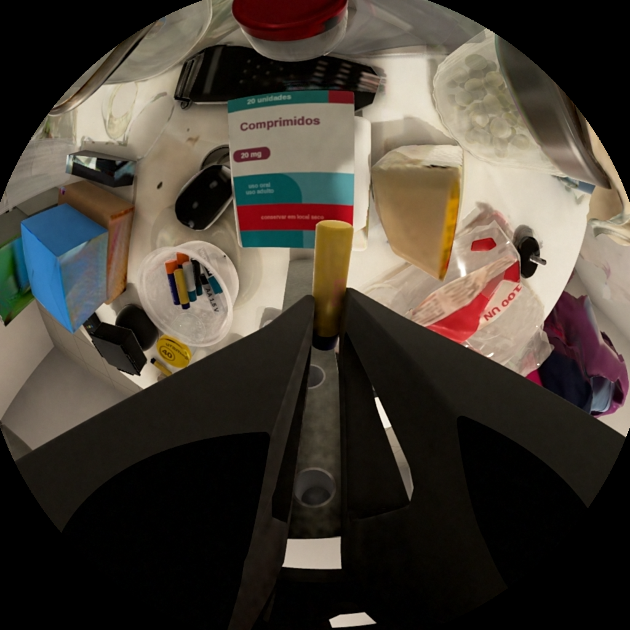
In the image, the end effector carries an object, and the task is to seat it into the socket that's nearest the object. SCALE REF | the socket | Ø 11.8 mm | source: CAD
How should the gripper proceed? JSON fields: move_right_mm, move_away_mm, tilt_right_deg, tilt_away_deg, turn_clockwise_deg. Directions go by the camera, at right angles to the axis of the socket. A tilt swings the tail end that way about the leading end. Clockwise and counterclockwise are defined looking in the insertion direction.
{"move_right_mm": -6.1, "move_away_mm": 1.4, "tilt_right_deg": -5, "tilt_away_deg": 2, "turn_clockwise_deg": 0}
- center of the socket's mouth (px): (309, 376)
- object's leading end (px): (323, 344)
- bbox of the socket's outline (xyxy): [294, 365, 323, 387]
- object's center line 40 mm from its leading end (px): (334, 231)
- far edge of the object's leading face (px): (322, 336)
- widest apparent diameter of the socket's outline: 29 px
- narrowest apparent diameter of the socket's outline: 22 px
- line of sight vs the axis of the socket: 41°
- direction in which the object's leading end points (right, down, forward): [-0.05, 0.80, 0.60]
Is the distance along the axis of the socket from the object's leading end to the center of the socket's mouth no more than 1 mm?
no
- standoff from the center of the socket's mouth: 18 mm
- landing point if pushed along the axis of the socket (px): (324, 377)
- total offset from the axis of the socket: 6 mm
